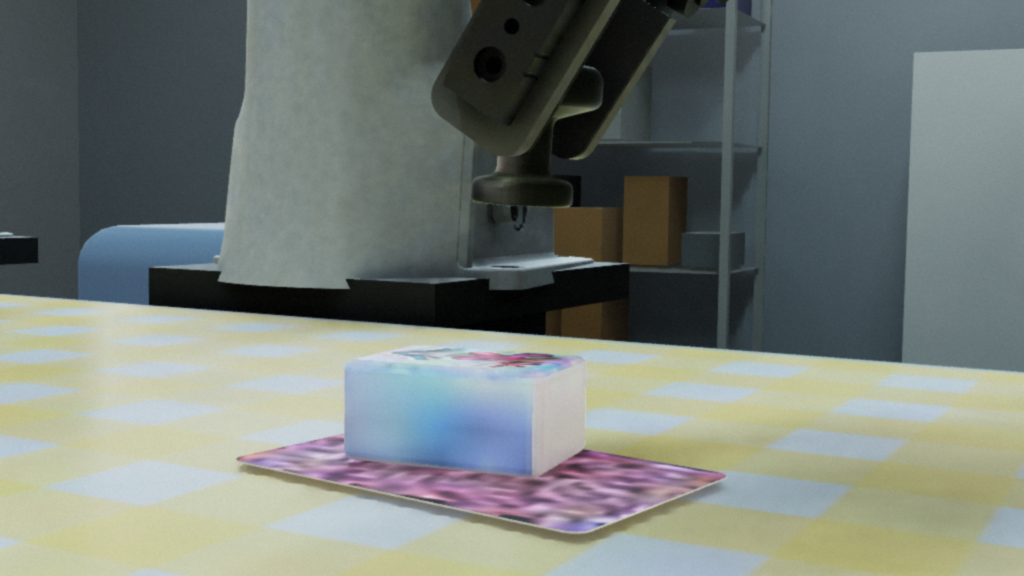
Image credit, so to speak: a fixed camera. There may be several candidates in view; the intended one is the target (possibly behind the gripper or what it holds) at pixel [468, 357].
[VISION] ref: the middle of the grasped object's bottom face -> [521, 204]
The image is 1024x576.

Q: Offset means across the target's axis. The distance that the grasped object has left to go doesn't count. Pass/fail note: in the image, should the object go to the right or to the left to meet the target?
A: To the left

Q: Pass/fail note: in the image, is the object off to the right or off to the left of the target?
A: Off to the right

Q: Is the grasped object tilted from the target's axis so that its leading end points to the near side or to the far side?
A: Far side

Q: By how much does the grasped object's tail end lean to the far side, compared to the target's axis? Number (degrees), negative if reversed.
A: -1.8

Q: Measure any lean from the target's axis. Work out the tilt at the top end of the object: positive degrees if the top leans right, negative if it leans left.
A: +2.4°

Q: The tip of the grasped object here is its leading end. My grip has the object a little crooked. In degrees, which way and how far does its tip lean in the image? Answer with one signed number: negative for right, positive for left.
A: 2.4°

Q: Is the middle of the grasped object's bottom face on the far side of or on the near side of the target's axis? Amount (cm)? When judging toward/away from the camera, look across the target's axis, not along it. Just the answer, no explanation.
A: Far side, 0.43 cm

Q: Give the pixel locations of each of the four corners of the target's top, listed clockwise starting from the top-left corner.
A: [341, 359], [408, 343], [589, 354], [539, 373]

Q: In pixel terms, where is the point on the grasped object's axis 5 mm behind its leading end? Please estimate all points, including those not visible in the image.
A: [522, 180]

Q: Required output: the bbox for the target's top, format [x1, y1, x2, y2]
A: [341, 343, 589, 373]

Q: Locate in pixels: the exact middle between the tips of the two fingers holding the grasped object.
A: [525, 108]

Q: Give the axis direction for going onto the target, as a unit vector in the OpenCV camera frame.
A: [-0.01, 1.00, 0.08]

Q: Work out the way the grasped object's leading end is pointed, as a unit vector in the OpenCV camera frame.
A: [-0.06, 0.99, 0.11]

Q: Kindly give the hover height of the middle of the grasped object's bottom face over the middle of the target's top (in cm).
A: 3.15 cm

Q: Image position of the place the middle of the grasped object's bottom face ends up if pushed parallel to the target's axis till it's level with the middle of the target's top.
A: [518, 355]

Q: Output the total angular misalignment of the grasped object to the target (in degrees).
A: 3.0°
